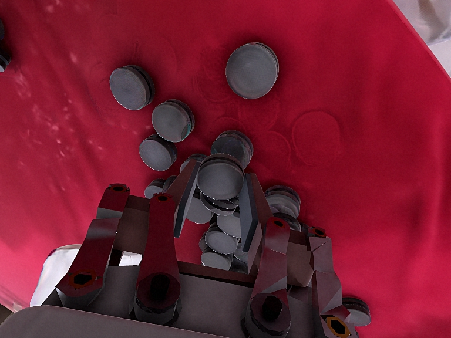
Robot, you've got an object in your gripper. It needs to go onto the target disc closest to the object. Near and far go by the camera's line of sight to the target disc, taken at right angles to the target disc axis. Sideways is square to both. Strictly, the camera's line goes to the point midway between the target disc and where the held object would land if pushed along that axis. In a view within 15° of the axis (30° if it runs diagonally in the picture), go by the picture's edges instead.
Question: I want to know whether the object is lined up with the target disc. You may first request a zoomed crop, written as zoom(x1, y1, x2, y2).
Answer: zoom(190, 110, 290, 210)
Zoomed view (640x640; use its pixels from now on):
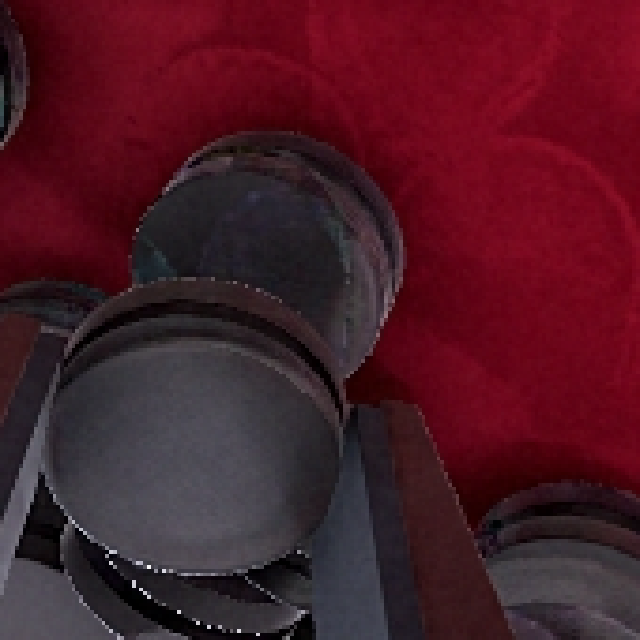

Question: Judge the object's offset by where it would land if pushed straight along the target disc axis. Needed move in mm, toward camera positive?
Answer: 2.0 mm

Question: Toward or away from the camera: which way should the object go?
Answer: Toward the camera

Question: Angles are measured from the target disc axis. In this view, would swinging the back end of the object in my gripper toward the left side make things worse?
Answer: No

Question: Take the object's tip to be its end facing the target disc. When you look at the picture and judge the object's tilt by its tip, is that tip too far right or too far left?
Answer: The tip is too far left.

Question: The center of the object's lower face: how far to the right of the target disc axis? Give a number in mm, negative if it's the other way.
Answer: 1.1

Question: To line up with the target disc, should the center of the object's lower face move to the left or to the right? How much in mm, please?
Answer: 1.1 mm left

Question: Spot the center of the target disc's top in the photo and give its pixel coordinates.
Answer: [253, 291]

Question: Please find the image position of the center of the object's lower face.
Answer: [201, 395]

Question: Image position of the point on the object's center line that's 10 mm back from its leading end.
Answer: [192, 450]

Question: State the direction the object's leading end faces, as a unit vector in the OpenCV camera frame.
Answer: [0.10, -0.59, 0.80]

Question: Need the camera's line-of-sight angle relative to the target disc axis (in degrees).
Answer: 35

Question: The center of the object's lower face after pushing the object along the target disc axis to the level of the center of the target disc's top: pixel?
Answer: [253, 307]
